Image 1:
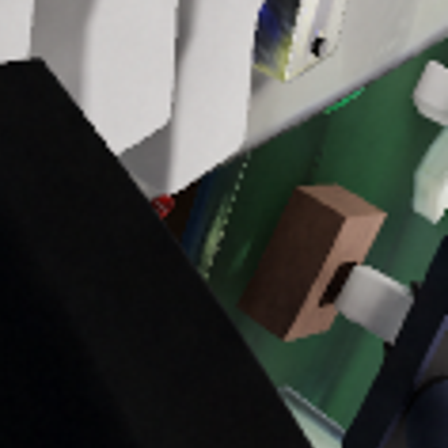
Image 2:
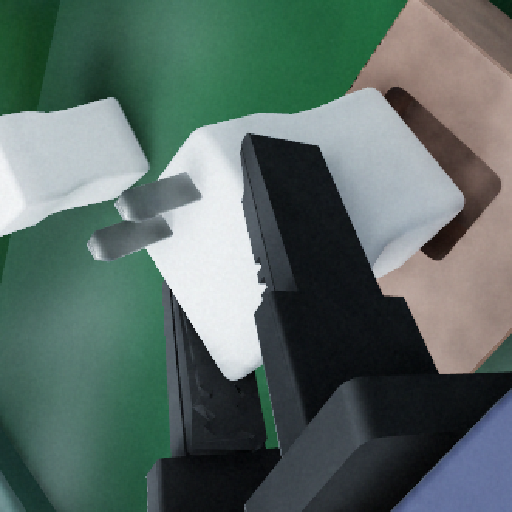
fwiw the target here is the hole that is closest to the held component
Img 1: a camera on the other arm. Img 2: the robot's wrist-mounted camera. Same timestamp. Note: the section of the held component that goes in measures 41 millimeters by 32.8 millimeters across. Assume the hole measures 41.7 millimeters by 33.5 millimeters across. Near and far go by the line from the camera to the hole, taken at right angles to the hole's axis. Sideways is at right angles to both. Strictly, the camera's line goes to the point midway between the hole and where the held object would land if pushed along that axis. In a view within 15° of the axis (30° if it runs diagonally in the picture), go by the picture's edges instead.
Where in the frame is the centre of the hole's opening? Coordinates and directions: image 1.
(337, 284)
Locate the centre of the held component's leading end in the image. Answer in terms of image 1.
(350, 287)
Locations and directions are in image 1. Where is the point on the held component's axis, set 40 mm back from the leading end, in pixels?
(392, 311)
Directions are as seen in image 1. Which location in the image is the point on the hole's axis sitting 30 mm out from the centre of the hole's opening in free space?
(367, 303)
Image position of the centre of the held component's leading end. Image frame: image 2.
(385, 175)
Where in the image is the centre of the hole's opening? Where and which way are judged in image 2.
(415, 173)
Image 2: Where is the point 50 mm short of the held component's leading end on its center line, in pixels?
(258, 235)
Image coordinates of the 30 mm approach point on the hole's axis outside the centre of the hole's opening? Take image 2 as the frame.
(361, 203)
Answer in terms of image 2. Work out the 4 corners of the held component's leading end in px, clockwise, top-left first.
(374, 81), (471, 201), (396, 269), (311, 154)
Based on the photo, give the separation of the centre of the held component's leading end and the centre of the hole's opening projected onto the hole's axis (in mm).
9.4 mm
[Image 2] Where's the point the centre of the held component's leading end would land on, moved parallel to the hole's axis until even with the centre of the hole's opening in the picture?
(401, 167)
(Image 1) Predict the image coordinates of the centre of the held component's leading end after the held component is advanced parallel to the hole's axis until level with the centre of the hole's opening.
(341, 281)
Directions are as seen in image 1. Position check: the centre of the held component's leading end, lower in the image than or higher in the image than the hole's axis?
Higher
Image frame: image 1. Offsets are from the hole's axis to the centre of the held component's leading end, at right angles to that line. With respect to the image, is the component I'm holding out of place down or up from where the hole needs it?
up
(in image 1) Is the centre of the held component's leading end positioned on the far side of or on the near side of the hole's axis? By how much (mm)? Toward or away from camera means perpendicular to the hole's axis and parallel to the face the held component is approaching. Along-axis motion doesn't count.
Far side, 3.6 mm
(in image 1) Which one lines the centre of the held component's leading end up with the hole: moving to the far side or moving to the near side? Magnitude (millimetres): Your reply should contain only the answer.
Near side, 3.6 mm
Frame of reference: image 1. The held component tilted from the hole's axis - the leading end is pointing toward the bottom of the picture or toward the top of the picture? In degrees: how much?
Down, 3 degrees
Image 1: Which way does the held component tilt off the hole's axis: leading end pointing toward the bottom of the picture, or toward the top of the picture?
Down
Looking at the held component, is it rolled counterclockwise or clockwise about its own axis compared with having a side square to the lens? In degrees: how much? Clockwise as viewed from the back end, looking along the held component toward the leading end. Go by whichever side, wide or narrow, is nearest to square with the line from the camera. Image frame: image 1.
Can't tell exactly from this view: probably between 15 degrees clockwise and 14 degrees counterclockwise. A closer look or another angle would help.
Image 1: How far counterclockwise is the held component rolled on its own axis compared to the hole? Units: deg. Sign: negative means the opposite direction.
-7
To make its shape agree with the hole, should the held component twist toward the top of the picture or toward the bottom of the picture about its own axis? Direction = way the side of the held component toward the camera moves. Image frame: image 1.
Down
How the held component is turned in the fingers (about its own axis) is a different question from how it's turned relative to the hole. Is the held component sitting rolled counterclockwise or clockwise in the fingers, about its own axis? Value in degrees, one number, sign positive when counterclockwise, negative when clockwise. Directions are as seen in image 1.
-8
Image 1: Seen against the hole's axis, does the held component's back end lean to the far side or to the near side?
Far side
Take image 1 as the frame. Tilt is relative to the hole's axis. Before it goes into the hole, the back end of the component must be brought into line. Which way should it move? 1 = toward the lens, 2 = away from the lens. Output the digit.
1
